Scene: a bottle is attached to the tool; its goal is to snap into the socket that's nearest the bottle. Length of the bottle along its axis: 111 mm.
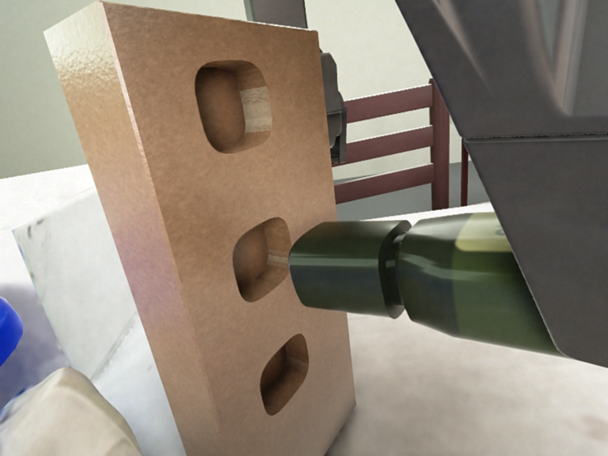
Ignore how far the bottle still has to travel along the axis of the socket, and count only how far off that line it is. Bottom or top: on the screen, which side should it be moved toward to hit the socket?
bottom
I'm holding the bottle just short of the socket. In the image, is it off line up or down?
up
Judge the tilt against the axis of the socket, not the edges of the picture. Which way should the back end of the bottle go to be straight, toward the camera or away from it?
Away from the camera, by 5°.
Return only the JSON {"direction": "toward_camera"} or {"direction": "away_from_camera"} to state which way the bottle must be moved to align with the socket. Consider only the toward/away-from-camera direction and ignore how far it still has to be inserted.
{"direction": "away_from_camera"}
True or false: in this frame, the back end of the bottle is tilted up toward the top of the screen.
True
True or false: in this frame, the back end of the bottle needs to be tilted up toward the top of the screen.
False
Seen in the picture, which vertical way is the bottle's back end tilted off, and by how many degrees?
Up, 5°
